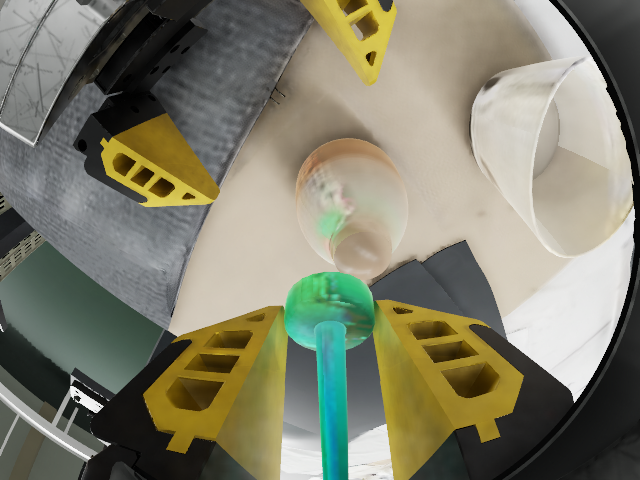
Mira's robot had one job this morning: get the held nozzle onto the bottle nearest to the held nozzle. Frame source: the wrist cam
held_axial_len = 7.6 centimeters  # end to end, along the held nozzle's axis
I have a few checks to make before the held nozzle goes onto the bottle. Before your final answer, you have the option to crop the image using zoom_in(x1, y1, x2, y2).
zoom_in(180, 90, 570, 480)
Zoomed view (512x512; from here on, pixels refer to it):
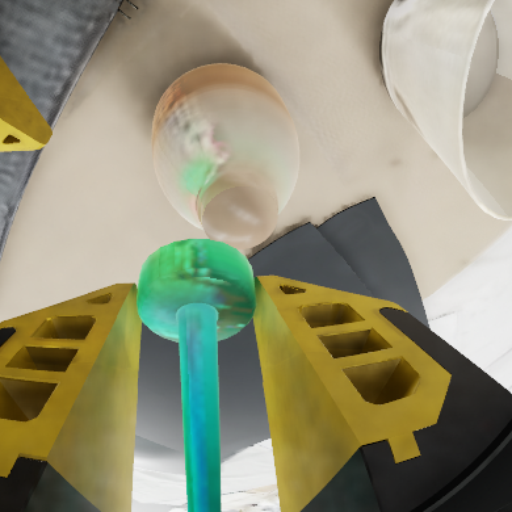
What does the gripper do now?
Swing the held nozzle's rear end 4.0 degrees towards the camera, pivoting on its leading end. Move the held nozzle 14.8 mm right and 5.0 mm towards the camera. Then push it straight on.
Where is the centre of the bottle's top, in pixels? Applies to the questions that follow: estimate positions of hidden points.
(240, 220)
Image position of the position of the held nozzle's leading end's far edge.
(202, 313)
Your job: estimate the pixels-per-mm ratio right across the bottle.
3.2
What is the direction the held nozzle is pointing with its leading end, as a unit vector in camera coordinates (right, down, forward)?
[0.01, -0.57, 0.82]
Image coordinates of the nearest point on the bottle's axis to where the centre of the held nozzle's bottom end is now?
(248, 260)
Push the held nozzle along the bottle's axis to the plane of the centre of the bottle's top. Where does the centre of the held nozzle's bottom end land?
(195, 238)
